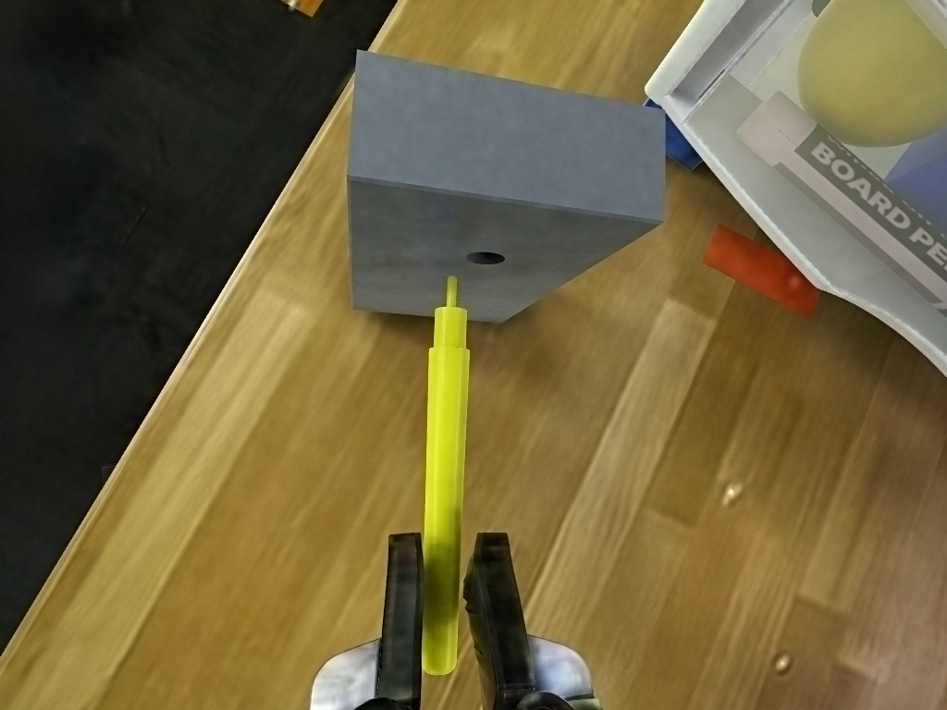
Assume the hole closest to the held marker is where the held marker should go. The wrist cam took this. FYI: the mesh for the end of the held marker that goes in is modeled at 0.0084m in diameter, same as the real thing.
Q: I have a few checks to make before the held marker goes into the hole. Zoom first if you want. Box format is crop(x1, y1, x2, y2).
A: crop(360, 210, 530, 380)
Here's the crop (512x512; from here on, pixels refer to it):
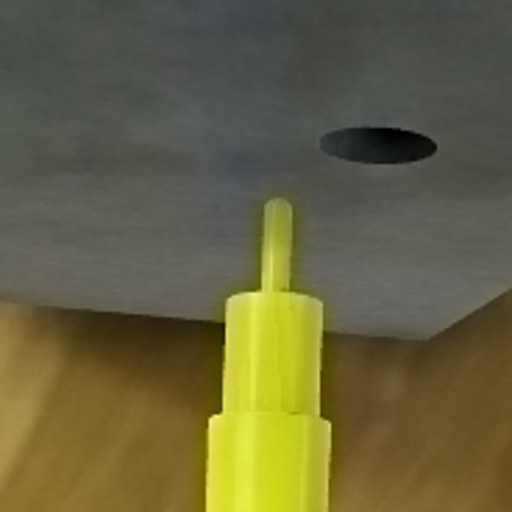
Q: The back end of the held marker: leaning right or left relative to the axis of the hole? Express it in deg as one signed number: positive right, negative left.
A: 1
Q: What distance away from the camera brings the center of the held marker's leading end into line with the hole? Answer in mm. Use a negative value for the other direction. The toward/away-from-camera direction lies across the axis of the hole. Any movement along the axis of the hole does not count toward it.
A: -1.9
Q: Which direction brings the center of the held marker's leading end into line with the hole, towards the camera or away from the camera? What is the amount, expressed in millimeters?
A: towards, 1.9 mm
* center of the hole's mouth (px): [377, 146]
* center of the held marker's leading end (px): [278, 198]
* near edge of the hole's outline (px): [380, 126]
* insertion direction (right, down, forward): [0.05, -0.99, 0.12]
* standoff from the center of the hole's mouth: 4.7 mm
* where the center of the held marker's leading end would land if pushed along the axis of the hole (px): [281, 147]
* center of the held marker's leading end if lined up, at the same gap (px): [375, 197]
